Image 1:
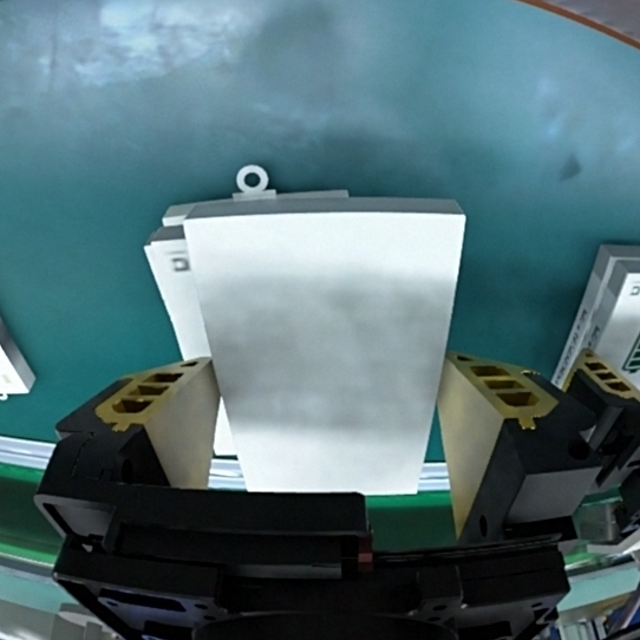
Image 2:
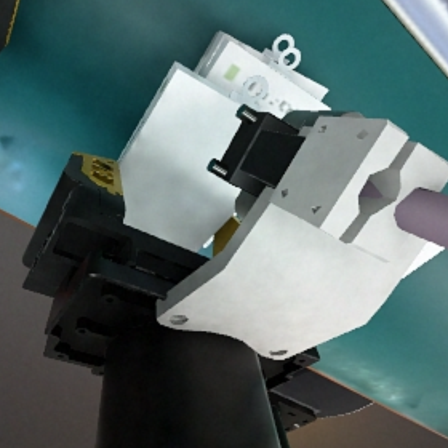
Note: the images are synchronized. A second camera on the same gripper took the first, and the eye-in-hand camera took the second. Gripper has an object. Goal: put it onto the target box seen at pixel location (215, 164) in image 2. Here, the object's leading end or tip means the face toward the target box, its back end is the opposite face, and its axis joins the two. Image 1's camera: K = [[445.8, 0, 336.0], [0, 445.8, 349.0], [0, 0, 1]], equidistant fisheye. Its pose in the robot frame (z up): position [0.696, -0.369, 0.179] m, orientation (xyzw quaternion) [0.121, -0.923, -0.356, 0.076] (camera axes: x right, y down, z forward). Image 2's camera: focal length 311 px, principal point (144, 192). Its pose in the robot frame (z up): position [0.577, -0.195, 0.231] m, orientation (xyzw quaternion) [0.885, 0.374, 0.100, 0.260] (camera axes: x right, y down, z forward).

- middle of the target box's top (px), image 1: (272, 369)
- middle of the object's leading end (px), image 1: (328, 368)
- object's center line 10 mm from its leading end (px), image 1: (328, 387)
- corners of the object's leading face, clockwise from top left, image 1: (194, 203), (455, 199), (413, 471), (251, 471)
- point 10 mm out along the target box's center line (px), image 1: (271, 385)
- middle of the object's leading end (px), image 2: (171, 187)
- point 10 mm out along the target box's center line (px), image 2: (218, 171)
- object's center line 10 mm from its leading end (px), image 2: (172, 197)
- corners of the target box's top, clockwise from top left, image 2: (230, 38), (333, 109), (206, 249), (120, 209)
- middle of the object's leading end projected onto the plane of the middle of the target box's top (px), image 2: (170, 171)
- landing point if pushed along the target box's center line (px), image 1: (326, 331)

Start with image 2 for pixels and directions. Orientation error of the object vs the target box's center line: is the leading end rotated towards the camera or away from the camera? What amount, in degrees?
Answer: towards, 5.1 degrees

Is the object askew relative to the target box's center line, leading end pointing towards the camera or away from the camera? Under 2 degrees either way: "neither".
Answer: towards

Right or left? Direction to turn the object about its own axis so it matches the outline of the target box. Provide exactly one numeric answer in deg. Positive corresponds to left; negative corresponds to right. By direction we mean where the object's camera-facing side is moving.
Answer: -0.7

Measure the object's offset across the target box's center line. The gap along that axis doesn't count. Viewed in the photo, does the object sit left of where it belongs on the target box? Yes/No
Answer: Yes

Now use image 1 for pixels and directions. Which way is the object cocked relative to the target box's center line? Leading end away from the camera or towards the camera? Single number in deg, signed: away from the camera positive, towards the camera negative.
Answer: 3.7

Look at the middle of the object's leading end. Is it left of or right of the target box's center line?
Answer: right

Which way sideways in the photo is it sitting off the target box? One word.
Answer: right
